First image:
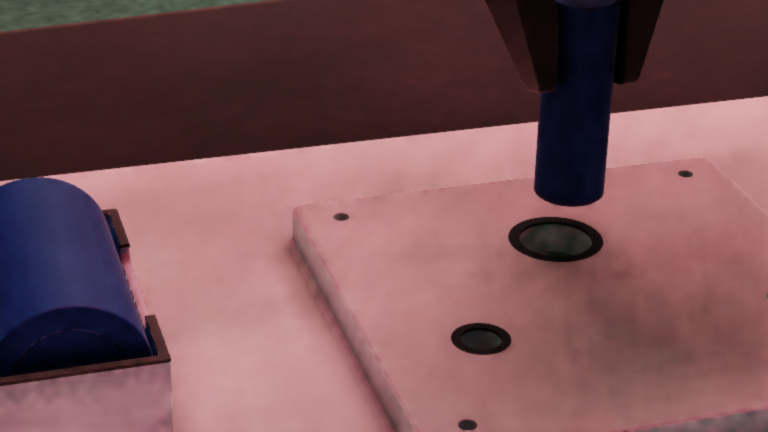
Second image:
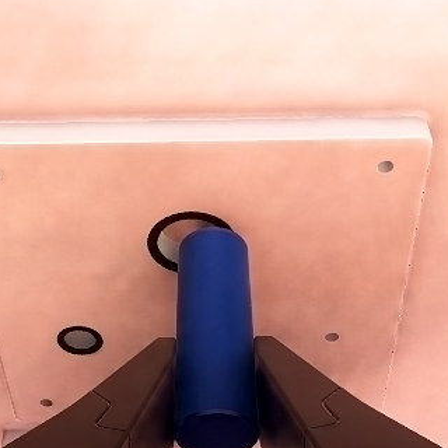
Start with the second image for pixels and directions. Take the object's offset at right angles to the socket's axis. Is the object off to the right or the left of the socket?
It's off to the right.
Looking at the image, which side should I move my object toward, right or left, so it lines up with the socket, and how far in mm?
Left, 5.1 mm
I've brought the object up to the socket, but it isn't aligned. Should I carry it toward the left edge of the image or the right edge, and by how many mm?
The left edge, 5.1 mm
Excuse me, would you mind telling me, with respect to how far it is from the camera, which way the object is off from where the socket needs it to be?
Too near the camera
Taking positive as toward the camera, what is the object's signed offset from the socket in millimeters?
+6.5 mm
